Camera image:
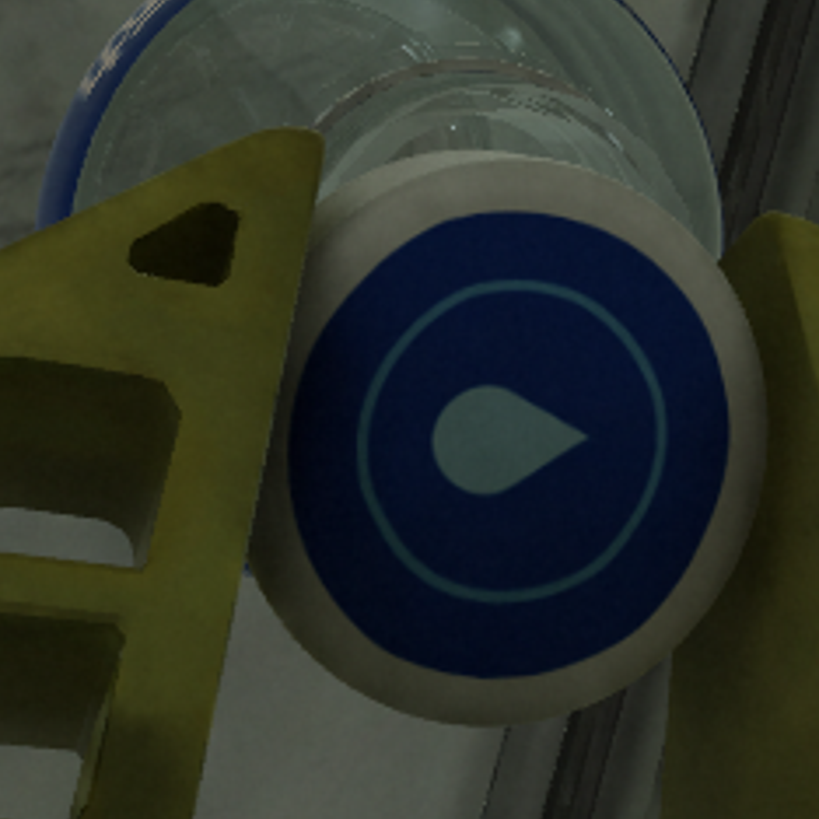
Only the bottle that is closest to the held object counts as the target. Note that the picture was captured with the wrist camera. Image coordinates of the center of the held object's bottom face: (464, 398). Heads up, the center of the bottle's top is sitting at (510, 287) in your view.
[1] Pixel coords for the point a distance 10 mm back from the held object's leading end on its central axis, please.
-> (496, 424)
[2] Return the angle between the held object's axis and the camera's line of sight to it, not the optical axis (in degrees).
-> 13.1 deg
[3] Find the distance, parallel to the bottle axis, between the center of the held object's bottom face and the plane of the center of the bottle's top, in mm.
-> Can't tell exactly when looking along the axis: about 0 to 11 mm. A side view would help.
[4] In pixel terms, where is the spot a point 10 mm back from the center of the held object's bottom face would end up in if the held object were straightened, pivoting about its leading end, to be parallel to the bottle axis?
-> (497, 424)
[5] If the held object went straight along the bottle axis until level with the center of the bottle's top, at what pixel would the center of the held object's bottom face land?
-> (460, 395)
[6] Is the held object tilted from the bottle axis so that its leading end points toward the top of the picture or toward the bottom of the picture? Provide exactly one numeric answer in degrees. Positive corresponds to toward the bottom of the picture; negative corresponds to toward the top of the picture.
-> +0.2
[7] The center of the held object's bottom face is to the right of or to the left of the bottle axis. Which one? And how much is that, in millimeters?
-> Left, 3 mm
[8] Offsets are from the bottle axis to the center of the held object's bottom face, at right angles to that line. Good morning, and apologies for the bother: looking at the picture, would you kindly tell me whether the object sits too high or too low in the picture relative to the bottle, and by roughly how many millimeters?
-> Too low, by 7 mm
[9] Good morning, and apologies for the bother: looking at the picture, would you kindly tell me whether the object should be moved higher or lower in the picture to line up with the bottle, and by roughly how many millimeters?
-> Higher, by 7 mm
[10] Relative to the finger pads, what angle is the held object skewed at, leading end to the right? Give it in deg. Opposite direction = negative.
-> -1.2
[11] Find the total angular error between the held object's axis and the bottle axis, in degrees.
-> 0.6 deg
